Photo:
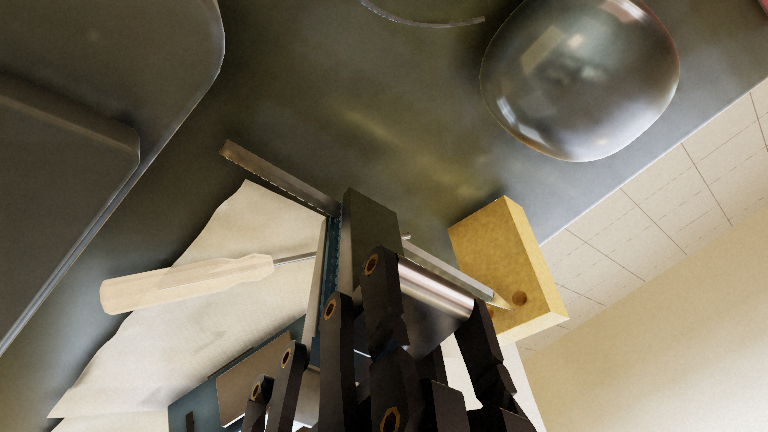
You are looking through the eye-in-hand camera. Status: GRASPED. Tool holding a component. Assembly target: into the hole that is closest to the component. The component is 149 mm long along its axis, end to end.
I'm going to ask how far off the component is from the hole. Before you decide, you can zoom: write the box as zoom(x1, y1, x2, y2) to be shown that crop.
zoom(440, 260, 540, 360)
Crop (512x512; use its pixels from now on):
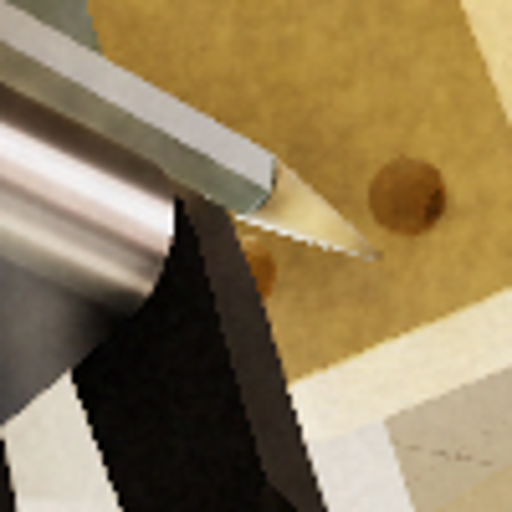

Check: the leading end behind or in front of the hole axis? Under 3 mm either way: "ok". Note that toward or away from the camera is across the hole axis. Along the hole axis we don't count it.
ok

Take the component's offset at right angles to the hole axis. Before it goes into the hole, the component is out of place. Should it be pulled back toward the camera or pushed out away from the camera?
Pushed out

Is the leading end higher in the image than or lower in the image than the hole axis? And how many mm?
lower, 6.2 mm

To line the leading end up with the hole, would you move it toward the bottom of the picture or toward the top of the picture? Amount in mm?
up, 6.2 mm

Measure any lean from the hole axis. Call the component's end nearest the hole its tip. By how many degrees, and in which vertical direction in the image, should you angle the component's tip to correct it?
7.8° up

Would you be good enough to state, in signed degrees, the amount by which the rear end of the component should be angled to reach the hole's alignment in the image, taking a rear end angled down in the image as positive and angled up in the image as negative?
+7.8°

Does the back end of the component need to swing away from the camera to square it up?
No

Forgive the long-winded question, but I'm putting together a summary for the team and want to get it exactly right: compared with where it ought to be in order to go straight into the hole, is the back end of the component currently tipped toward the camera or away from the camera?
Away

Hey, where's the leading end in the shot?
(378, 257)

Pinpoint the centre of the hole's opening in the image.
(406, 196)

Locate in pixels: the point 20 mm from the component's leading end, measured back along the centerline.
(218, 167)

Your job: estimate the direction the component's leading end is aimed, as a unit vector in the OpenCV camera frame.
[0.82, 0.47, 0.33]

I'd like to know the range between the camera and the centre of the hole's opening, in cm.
24.4 cm

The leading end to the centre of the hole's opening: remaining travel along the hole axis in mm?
4.6 mm

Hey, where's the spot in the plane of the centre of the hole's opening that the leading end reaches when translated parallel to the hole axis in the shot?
(401, 265)

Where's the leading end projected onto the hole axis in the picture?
(384, 187)

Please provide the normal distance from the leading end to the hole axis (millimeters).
6.5 mm
